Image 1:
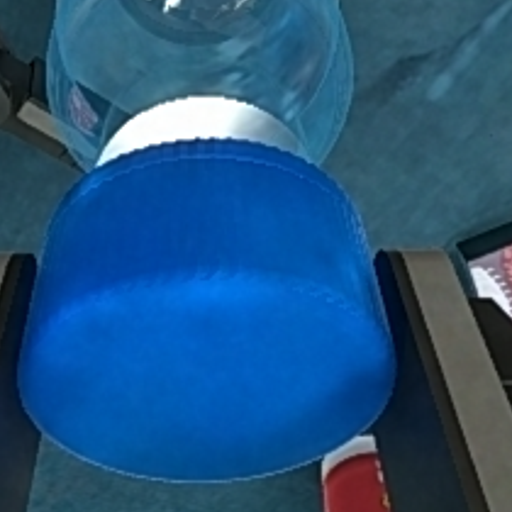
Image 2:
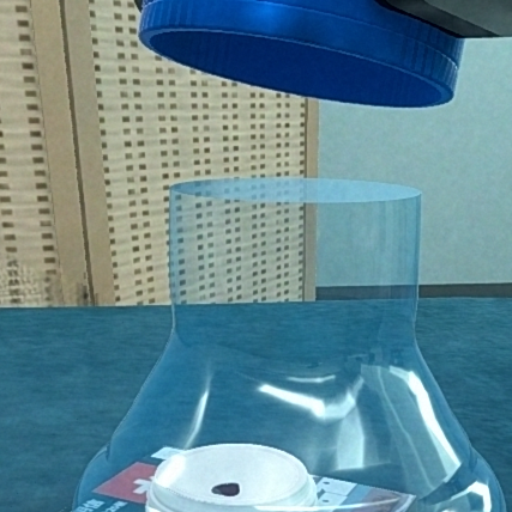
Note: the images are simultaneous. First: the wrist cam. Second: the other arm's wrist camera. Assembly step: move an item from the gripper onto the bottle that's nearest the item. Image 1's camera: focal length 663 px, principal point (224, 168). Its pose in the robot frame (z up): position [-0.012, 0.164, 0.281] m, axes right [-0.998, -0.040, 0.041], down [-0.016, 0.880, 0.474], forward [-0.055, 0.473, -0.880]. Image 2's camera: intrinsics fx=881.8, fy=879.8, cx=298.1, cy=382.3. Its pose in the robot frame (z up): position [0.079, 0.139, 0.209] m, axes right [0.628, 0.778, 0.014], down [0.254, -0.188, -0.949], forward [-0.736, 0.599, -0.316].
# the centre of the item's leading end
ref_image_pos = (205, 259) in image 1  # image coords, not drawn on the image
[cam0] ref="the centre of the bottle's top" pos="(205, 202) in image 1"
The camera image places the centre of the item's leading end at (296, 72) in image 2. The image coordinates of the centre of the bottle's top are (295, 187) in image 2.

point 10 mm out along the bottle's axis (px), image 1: (206, 241)
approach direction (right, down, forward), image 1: [-0.04, -0.47, 0.88]
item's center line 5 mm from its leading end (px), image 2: (303, 32)
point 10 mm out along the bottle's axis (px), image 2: (296, 109)
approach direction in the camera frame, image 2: [-0.01, 0.95, 0.32]
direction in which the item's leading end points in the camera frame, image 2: [-0.18, 0.97, 0.17]
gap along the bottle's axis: 14.5 mm
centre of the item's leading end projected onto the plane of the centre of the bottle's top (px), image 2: (295, 187)
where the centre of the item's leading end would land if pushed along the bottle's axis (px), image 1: (204, 201)
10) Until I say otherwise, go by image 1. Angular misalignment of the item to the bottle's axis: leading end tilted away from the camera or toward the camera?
toward
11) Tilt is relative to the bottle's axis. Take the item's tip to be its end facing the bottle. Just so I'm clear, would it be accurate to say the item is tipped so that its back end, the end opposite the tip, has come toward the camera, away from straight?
No
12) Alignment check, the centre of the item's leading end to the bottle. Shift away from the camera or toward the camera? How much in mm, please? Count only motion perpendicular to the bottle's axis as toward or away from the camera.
away, 0.2 mm
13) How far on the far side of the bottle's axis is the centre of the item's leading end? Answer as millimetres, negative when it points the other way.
-0.2
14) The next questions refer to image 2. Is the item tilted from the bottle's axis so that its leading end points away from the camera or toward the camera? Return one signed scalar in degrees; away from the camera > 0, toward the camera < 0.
-8
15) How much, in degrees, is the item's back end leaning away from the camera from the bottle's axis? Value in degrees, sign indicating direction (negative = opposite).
8
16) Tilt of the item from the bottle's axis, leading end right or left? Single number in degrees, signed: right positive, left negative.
-9
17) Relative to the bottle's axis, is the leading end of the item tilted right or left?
left
